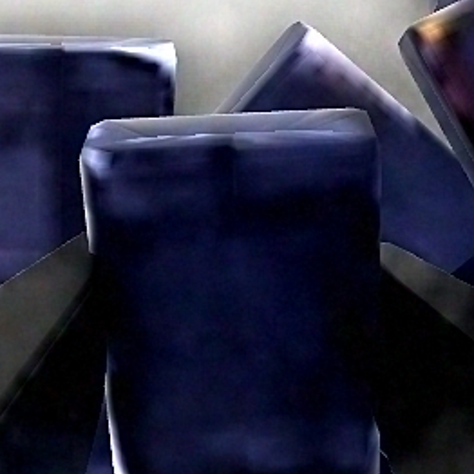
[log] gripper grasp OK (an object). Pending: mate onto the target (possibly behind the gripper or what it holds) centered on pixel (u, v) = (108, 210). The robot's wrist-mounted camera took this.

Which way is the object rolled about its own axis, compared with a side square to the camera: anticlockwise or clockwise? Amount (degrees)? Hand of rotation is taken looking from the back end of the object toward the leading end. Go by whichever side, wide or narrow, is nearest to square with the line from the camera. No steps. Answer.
0°

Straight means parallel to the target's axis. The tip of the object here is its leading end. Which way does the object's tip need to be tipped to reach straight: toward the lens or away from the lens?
Away from the lens, by 3°.

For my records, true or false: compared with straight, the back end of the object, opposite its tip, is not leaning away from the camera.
False

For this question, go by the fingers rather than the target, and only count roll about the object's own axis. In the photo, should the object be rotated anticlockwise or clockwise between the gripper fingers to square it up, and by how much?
It should be rotated 6° clockwise between the fingers.

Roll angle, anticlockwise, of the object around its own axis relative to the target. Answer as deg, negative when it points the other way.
6

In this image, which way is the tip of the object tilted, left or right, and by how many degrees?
Right, 7 degrees

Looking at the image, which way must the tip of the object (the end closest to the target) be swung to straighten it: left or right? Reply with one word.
left

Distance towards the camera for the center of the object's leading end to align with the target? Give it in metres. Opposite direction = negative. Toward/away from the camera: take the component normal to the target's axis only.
0.0068

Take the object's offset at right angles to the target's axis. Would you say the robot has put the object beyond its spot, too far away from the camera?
Yes
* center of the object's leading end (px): (238, 276)
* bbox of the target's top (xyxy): [55, 54, 166, 351]
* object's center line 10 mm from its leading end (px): (240, 320)
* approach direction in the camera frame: [-0.04, -0.23, 0.97]
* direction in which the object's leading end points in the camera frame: [0.07, -0.30, 0.95]
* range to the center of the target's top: 12.3 cm

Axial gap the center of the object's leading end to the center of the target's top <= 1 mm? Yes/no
no
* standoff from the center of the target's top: 0.0135 m
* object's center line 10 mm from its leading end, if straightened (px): (250, 314)
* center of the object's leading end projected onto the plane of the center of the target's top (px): (224, 234)
